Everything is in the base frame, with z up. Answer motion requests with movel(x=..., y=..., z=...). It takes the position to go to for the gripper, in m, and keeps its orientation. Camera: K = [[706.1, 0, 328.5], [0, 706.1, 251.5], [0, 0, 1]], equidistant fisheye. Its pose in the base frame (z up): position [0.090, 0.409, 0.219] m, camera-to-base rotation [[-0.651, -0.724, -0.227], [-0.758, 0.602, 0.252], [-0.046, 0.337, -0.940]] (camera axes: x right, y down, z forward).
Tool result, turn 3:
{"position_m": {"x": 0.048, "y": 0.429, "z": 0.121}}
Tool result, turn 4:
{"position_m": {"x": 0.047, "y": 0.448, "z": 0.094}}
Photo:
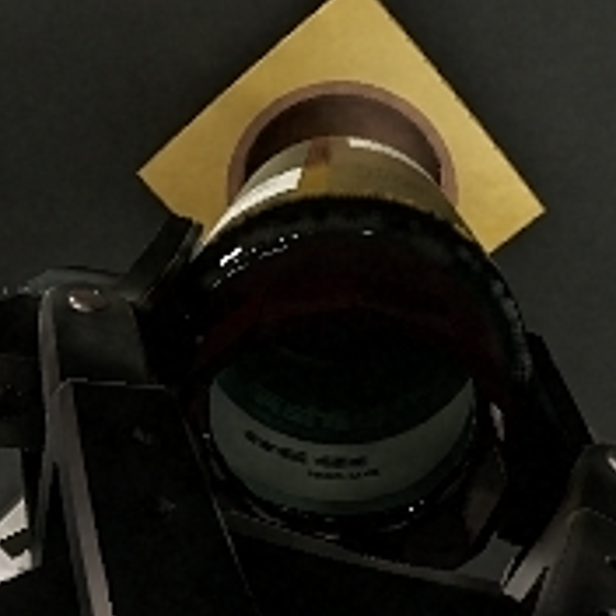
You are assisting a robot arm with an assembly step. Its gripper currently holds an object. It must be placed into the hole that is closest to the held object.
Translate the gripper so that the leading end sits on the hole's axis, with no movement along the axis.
movel(x=0.052, y=0.445, z=0.094)
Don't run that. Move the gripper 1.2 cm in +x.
movel(x=0.059, y=0.448, z=0.094)
